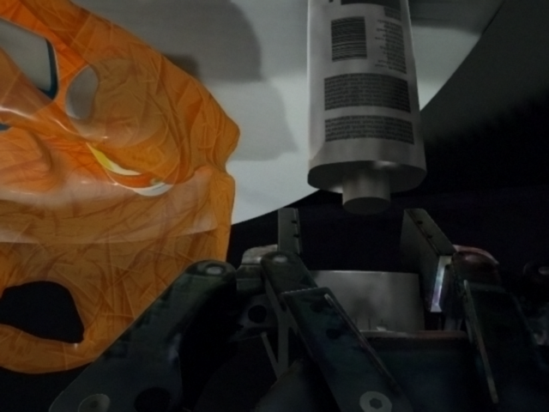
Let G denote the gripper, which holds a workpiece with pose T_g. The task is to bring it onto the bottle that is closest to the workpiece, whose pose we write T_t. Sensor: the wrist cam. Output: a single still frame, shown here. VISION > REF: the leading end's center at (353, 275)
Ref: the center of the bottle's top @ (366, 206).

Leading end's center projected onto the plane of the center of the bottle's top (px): (351, 206)
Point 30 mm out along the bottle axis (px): (370, 283)
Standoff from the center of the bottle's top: 26.9 mm
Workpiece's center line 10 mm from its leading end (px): (354, 303)
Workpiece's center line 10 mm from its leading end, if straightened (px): (354, 302)
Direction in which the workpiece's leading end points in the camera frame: [0.02, -0.96, 0.26]
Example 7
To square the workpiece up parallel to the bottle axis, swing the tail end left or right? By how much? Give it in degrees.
1° right
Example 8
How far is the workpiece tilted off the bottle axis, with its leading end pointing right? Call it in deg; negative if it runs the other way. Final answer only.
1
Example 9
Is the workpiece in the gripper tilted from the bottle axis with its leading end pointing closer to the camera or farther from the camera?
Closer
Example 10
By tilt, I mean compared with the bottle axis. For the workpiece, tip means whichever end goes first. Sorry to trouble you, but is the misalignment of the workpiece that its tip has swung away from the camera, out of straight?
No
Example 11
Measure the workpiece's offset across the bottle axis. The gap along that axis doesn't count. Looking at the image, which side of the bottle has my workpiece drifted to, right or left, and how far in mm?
Left, 5.8 mm
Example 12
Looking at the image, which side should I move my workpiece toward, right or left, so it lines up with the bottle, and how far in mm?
Right, 5.8 mm
